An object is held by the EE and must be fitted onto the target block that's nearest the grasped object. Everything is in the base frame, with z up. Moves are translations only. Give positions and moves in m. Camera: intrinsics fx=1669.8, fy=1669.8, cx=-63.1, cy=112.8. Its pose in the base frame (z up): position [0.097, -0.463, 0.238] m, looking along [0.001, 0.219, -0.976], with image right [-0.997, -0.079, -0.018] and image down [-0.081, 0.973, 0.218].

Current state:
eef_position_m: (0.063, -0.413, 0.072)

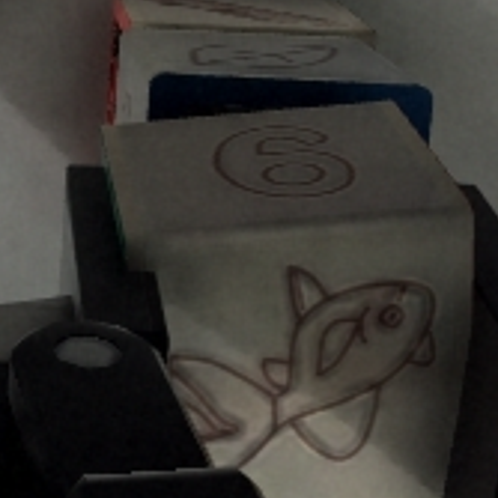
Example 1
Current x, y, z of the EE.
(0.063, -0.413, 0.072)
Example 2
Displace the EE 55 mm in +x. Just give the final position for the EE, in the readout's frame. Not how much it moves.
(0.118, -0.413, 0.072)
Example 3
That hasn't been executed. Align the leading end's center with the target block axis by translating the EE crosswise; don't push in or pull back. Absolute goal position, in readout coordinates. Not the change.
(0.060, -0.416, 0.072)
